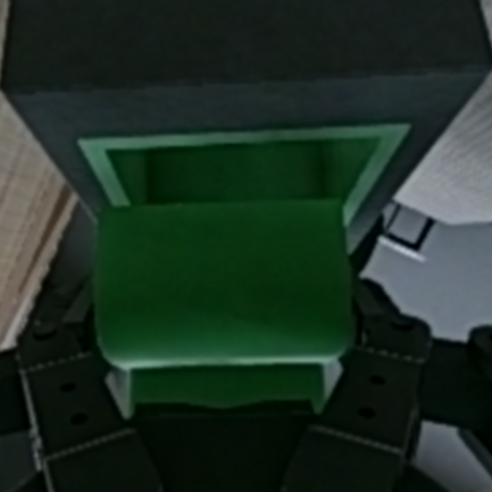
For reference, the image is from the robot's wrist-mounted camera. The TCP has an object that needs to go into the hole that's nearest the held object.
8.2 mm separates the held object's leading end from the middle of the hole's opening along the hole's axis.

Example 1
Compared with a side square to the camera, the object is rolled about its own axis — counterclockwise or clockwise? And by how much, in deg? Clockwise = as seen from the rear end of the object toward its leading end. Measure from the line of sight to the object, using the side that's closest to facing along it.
Counterclockwise, 1°
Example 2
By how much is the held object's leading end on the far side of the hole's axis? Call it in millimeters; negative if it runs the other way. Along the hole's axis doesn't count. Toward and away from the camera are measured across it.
15.3
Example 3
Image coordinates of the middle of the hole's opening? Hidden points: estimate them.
[239, 197]
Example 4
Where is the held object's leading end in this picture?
[221, 241]
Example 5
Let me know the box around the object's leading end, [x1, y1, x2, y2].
[95, 198, 343, 270]
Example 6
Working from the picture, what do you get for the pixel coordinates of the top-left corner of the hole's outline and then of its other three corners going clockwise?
[101, 149], [383, 136], [331, 229], [146, 237]
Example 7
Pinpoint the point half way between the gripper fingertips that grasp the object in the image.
[223, 296]
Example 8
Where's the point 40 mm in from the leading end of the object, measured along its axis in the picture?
[224, 374]
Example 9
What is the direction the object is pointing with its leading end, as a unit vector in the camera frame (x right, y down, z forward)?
[-0.02, -0.94, 0.35]
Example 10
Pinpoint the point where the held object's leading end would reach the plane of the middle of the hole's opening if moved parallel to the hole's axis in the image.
[220, 217]
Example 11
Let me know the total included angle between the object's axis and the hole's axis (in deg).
1°
